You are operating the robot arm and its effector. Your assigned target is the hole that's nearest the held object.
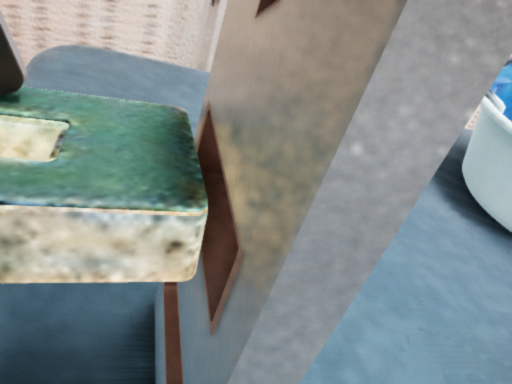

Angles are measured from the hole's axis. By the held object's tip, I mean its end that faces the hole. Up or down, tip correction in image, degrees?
Down 3°

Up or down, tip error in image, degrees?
Up 3°

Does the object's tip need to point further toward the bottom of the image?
Yes

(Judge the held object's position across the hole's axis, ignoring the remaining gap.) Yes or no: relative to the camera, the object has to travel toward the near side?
Yes

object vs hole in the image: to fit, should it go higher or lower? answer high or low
low

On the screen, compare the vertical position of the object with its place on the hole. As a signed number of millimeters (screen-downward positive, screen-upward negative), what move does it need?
+5.3 mm
